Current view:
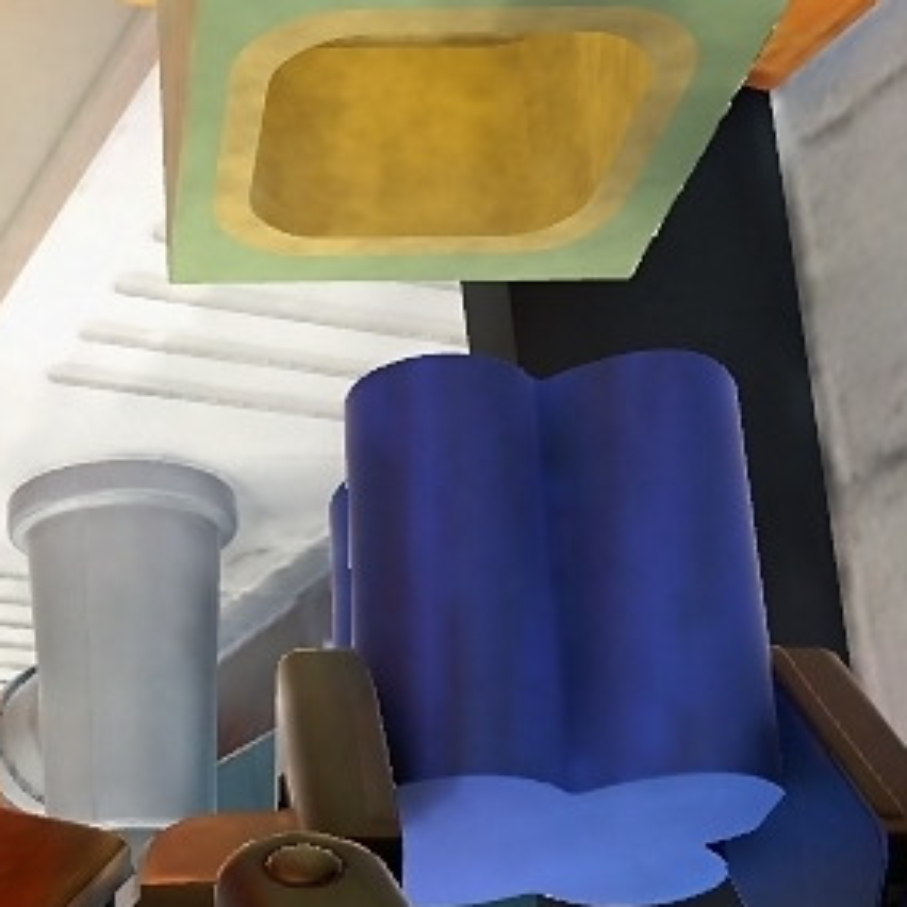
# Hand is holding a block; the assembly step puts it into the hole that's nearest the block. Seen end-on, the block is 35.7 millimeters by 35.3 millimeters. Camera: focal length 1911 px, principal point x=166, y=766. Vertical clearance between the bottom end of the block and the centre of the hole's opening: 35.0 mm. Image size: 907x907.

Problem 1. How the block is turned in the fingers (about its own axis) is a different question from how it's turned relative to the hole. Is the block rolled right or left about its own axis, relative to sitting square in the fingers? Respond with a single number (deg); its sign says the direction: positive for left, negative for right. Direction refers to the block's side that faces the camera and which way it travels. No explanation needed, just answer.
-1
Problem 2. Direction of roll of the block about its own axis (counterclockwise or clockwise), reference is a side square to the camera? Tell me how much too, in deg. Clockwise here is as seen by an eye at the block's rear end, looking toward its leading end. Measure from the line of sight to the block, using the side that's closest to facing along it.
Clockwise, 11°
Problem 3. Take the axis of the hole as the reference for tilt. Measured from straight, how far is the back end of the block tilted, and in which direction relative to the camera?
8°, toward the camera
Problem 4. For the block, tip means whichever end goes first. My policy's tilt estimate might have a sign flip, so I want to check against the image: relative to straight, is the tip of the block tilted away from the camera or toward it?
The tip is tilted away from the camera.
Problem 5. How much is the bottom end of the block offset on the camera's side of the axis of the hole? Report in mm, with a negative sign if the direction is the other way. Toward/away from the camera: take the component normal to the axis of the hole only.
2
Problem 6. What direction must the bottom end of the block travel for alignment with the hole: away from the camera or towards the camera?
Away
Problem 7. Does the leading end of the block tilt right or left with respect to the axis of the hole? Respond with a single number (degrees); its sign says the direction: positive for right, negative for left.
0
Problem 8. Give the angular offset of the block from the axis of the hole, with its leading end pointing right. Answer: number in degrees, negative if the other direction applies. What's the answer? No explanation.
0
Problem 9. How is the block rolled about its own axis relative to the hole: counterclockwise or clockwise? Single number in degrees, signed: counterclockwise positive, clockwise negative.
3
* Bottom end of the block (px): x=521, y=455
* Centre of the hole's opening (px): x=440, y=144
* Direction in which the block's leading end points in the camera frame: [0.00, -0.93, 0.37]
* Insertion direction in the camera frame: [-0.04, -0.97, 0.23]
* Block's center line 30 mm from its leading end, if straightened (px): x=547, y=761
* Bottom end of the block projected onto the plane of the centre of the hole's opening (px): x=493, y=127
